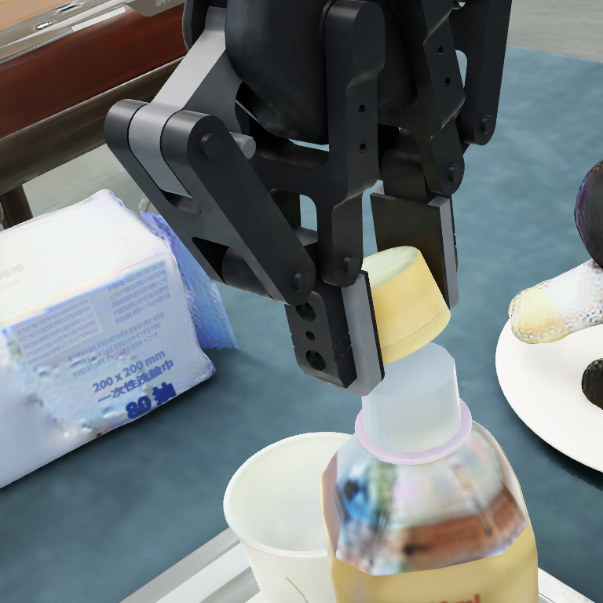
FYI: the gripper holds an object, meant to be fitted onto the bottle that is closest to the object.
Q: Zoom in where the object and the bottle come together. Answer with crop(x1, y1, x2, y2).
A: crop(320, 270, 510, 460)
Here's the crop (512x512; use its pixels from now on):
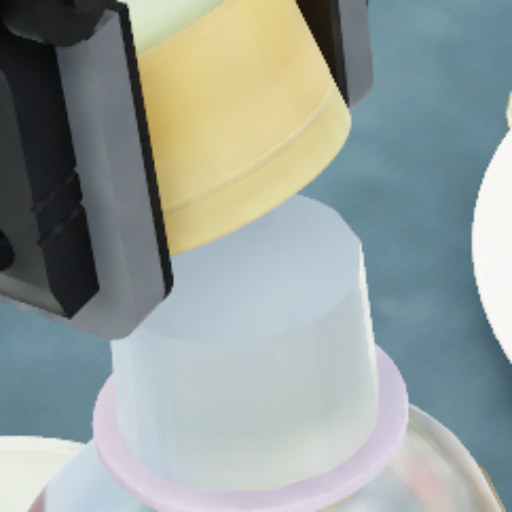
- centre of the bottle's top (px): [233, 263]
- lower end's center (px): [210, 182]
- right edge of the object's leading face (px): [352, 118]
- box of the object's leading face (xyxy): [71, 100, 352, 268]
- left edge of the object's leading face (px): [70, 246]
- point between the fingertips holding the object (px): [169, 146]
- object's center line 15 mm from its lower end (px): [147, 59]
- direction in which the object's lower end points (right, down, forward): [0.45, 0.85, 0.27]
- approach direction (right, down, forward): [0.15, 0.83, 0.53]
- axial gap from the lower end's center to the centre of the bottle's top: 9 mm
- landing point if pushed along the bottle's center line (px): [219, 255]

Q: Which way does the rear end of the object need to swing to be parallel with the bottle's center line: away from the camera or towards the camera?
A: towards

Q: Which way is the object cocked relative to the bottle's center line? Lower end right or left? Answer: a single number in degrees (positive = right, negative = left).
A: 18

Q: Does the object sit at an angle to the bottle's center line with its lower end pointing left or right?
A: right

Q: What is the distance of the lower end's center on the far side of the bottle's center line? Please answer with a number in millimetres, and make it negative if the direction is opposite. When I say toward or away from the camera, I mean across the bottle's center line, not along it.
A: 2
